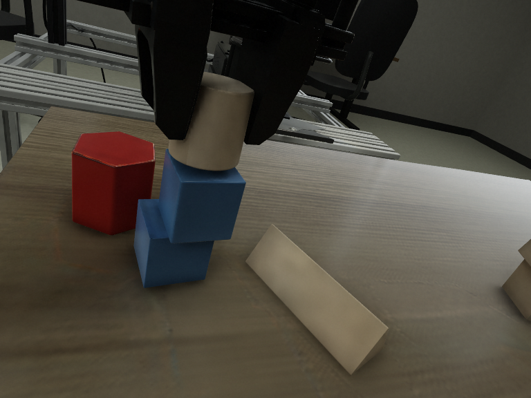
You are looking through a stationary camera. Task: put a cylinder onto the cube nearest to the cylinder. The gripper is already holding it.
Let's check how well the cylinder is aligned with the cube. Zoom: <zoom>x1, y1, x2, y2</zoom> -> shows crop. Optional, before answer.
<zoom>150, 20, 340, 210</zoom>
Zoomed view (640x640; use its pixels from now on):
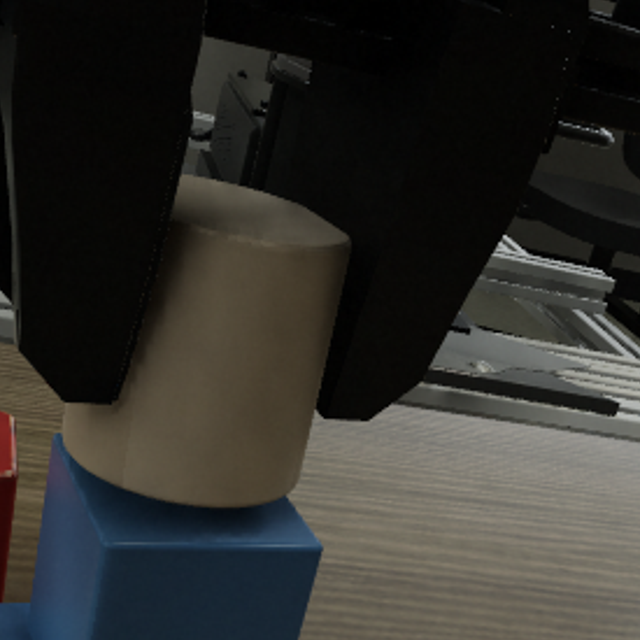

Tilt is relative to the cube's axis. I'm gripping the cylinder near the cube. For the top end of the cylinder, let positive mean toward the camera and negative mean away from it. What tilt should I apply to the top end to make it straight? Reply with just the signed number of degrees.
2

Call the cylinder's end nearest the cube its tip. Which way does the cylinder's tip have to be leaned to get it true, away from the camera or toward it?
Away

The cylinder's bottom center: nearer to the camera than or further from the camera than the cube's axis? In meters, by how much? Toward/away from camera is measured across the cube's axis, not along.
0.0017 m further

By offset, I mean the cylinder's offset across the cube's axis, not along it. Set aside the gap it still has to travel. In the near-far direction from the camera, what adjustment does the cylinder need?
Move it nearer the camera.
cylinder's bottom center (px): (182, 457)
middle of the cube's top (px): (185, 487)
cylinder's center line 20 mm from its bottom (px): (210, 298)
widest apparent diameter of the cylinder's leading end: 241 px
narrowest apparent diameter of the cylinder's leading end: 91 px
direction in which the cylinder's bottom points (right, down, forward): [-0.24, 0.86, 0.46]
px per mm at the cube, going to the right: 8.2
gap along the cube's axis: 0.0031 m
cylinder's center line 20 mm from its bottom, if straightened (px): (213, 300)
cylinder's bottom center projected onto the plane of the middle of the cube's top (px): (178, 479)
